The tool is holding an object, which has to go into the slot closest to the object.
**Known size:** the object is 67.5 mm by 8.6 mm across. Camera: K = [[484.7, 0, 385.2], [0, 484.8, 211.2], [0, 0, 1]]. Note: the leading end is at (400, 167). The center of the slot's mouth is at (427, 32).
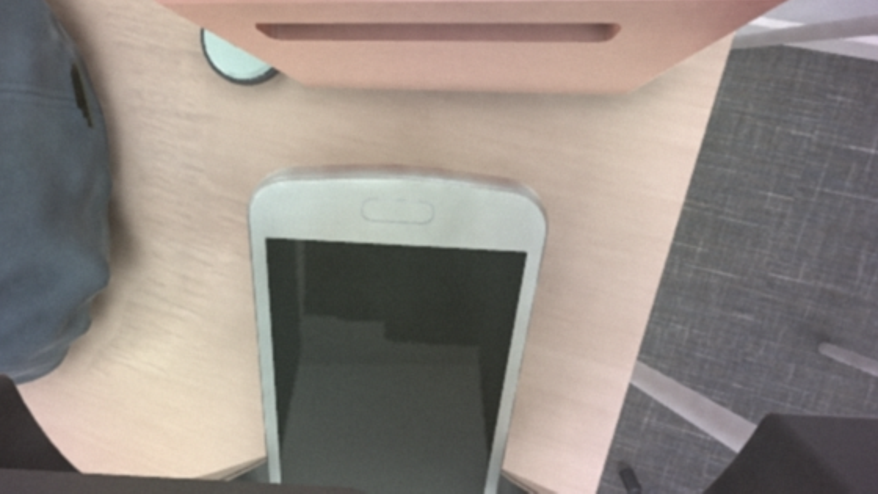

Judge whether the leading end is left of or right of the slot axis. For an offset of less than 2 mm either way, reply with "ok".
Left
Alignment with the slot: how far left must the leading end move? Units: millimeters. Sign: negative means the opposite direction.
-3.9
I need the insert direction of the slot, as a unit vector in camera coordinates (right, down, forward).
[0.06, -1.00, -0.07]
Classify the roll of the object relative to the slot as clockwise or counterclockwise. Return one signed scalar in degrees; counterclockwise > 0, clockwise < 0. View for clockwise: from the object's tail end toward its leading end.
-10
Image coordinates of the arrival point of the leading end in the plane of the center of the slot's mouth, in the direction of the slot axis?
(407, 40)
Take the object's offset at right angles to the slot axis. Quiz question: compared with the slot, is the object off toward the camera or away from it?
Away from it
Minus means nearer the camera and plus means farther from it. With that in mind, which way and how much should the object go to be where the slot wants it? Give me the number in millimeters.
-6.0 mm
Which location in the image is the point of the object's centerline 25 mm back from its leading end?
(394, 267)
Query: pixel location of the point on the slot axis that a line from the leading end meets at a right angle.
(419, 167)
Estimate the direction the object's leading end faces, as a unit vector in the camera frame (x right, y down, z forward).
[0.04, -0.92, -0.40]
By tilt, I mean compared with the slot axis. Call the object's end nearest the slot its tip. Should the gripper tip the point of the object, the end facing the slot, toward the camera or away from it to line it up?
Away from it
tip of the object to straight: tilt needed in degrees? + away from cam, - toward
+19°
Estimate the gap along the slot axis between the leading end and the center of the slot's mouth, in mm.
26.9
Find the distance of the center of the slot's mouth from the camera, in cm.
10.3 cm
